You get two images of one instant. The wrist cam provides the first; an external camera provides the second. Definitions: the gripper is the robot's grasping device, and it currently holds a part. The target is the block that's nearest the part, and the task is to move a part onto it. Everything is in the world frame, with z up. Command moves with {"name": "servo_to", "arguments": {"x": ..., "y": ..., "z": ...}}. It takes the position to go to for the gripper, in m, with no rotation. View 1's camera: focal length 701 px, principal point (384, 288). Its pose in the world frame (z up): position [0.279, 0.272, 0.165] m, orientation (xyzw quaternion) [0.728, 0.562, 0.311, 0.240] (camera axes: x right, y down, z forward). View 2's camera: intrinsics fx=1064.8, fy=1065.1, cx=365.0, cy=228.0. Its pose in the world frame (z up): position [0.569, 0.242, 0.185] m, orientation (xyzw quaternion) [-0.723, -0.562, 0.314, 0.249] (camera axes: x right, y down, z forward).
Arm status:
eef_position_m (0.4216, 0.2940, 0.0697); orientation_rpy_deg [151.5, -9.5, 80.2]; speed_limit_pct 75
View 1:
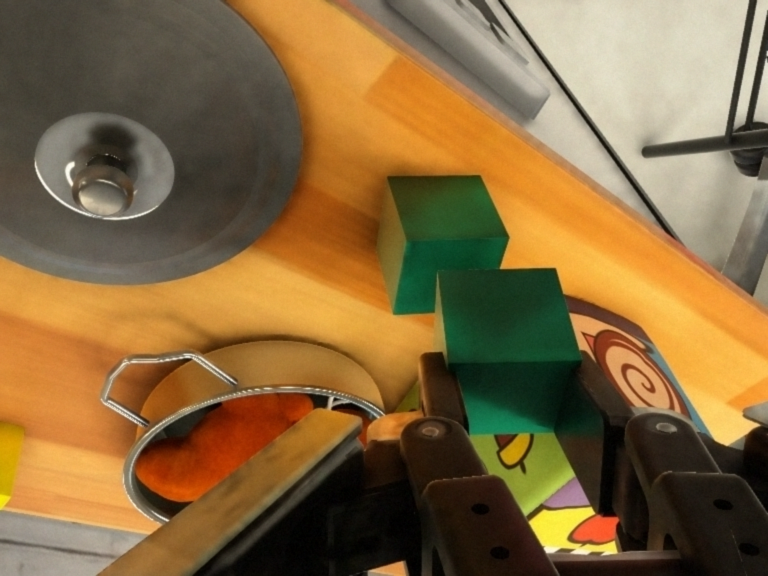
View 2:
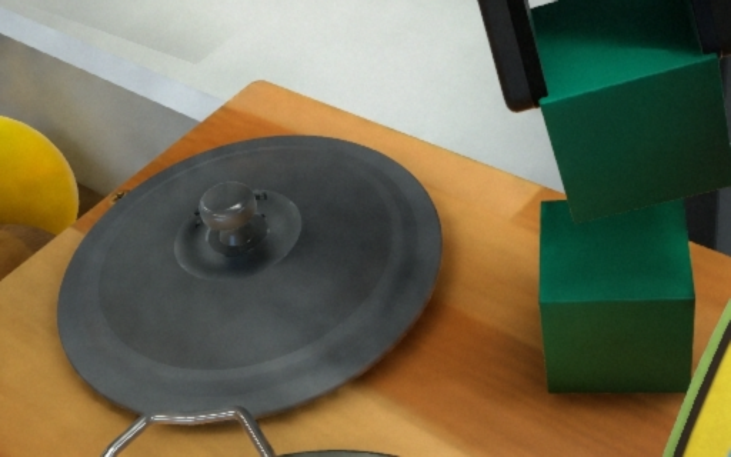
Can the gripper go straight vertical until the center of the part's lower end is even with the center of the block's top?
{"name": "servo_to", "arguments": {"x": 0.4216, "y": 0.2940, "z": 0.0514}}

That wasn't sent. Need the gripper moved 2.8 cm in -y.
{"name": "servo_to", "arguments": {"x": 0.4216, "y": 0.2660, "z": 0.0697}}
